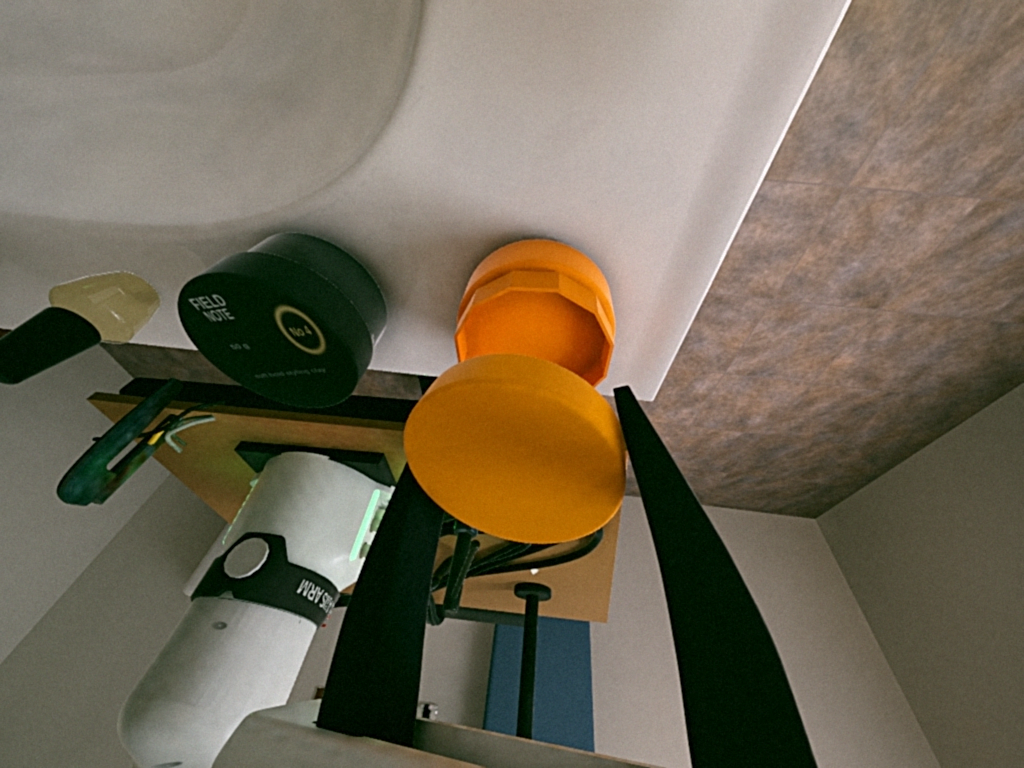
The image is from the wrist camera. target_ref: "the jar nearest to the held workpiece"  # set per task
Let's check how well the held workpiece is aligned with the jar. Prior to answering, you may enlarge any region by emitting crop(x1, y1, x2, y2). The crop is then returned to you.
crop(350, 190, 710, 550)
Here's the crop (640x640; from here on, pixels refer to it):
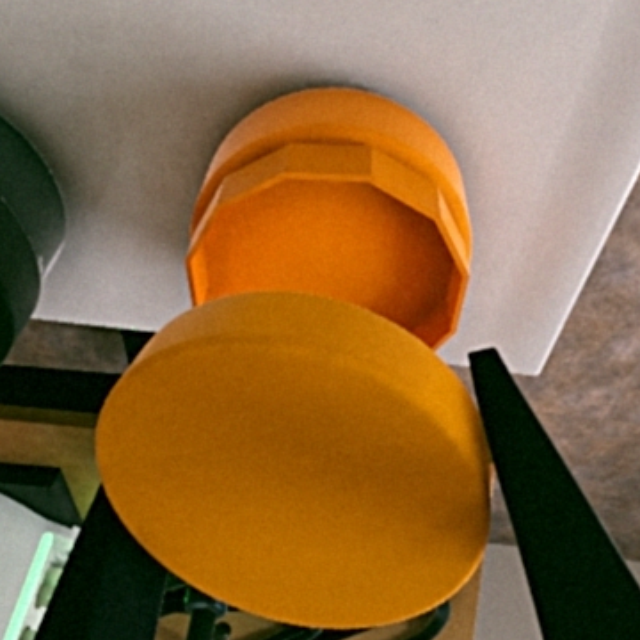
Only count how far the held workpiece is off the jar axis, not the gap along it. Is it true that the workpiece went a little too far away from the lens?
Yes
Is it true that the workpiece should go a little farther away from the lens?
No
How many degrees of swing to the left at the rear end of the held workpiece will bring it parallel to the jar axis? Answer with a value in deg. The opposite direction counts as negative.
-8
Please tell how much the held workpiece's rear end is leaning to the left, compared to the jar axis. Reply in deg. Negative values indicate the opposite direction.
+8
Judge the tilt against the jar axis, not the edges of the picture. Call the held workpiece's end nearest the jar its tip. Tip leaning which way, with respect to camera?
Away from the camera.
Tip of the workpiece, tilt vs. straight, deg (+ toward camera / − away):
-10°
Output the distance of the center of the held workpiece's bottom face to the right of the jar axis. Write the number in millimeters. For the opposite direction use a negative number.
-1.5
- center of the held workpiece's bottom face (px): (299, 447)
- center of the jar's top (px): (323, 297)
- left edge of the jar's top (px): (183, 282)
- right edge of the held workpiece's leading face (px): (483, 489)
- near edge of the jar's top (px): (338, 170)
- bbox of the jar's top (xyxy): [186, 171, 468, 390]
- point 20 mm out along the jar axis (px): (316, 358)
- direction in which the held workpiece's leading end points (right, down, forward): [0.24, -0.55, 0.80]
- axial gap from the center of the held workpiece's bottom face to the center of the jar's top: 38.0 mm
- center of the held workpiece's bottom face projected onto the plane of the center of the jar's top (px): (314, 321)
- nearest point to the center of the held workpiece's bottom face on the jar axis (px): (309, 425)
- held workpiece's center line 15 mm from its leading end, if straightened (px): (291, 513)
